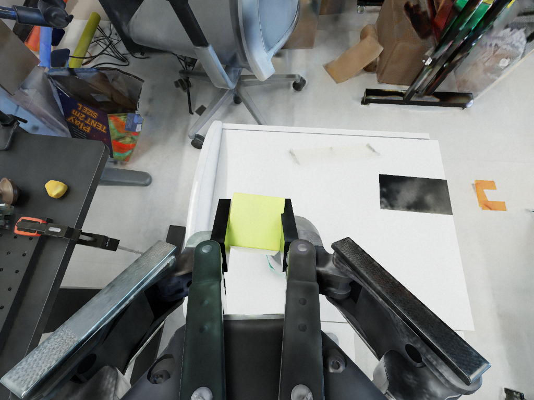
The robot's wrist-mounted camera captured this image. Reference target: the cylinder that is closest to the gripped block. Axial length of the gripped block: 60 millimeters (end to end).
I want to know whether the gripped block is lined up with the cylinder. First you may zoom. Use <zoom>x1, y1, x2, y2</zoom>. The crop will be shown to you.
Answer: <zoom>170, 110, 390, 330</zoom>
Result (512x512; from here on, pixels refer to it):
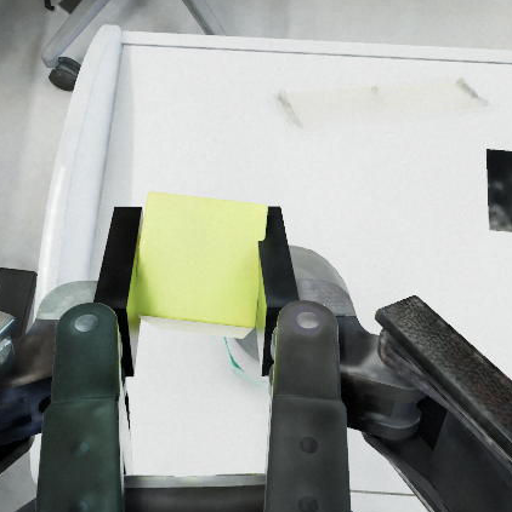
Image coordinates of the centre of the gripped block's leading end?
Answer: (205, 288)
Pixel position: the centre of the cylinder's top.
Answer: (287, 307)
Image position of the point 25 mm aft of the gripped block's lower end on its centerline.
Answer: (203, 278)
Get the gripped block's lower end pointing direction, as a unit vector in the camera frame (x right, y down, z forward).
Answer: [-0.01, 0.25, 0.97]
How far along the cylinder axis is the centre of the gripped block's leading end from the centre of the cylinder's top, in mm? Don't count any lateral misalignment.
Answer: Hard to tell when looking along the axis: about 6 to 28 mm. A side view would help.
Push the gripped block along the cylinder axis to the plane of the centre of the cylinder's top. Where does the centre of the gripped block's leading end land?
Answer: (206, 294)
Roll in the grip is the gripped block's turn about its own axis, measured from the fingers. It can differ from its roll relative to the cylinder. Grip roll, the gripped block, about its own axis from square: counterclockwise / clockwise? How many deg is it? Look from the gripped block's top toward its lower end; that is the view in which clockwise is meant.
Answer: 7° clockwise
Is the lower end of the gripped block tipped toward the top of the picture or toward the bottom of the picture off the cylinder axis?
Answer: Up
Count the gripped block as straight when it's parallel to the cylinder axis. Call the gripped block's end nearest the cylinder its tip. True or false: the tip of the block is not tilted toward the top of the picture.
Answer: False
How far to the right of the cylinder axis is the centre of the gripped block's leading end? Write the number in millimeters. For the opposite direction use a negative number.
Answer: -27.7
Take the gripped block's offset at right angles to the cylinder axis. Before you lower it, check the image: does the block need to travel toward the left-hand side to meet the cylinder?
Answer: No
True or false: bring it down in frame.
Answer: True
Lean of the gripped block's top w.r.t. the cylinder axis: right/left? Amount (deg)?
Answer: 1° right
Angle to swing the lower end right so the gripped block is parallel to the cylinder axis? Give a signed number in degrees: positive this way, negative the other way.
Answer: 1
